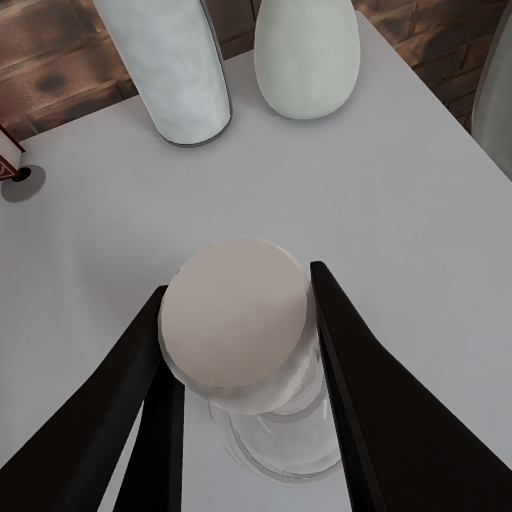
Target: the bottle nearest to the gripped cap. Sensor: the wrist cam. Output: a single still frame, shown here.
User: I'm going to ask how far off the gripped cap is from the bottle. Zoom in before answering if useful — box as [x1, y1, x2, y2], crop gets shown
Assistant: [130, 220, 400, 490]
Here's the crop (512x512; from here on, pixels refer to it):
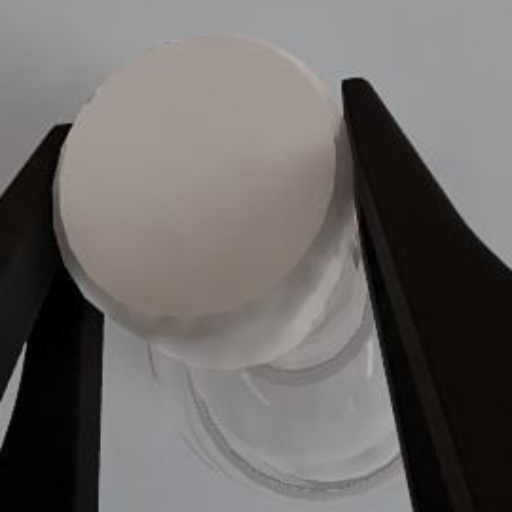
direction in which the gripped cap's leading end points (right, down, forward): [0.14, 0.44, 0.89]
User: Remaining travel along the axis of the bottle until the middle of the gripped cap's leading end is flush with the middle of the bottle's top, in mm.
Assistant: Hard to tell when looking along the axis: roughly 23 to 39 mm. A side view would settle it.
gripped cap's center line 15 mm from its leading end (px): (214, 204)
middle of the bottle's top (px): (280, 261)
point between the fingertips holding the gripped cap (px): (213, 130)
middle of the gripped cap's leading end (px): (231, 233)
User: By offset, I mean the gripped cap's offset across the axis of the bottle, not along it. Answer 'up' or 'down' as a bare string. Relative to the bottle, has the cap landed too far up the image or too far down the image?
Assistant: down
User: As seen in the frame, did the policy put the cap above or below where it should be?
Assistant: Below
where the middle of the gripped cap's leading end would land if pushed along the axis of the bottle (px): (261, 282)
